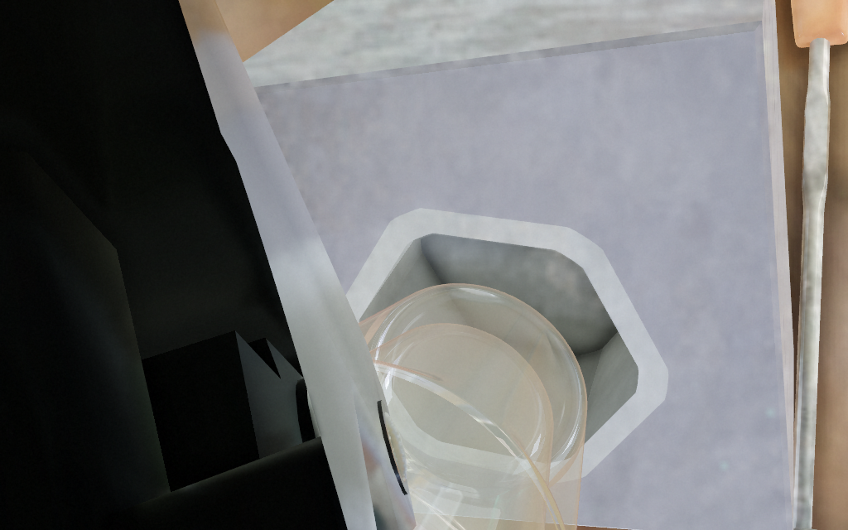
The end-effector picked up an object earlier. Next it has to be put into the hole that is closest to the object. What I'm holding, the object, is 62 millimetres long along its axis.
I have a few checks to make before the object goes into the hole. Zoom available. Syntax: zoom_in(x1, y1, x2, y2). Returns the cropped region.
zoom_in(270, 70, 730, 530)
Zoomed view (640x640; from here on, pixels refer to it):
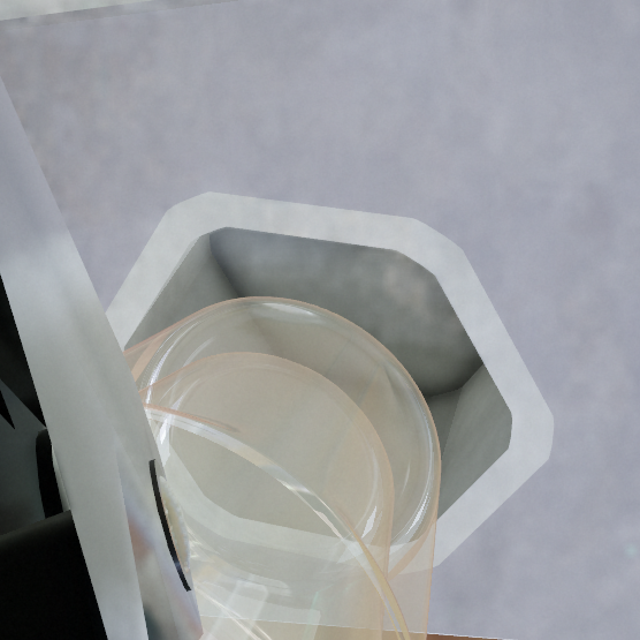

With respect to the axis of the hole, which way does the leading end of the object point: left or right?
right

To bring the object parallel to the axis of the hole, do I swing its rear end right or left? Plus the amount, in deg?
right, 5°

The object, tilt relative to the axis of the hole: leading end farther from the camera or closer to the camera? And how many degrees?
farther, 10°

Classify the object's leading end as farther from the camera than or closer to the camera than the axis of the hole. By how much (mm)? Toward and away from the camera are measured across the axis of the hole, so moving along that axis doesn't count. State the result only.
farther, 3 mm
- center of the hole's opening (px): (309, 396)
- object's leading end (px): (285, 439)
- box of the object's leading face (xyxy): [141, 292, 441, 576]
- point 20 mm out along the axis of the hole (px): (257, 510)
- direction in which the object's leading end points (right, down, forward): [0.35, -0.34, 0.88]
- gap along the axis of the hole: 5 mm
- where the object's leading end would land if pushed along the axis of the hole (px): (297, 412)
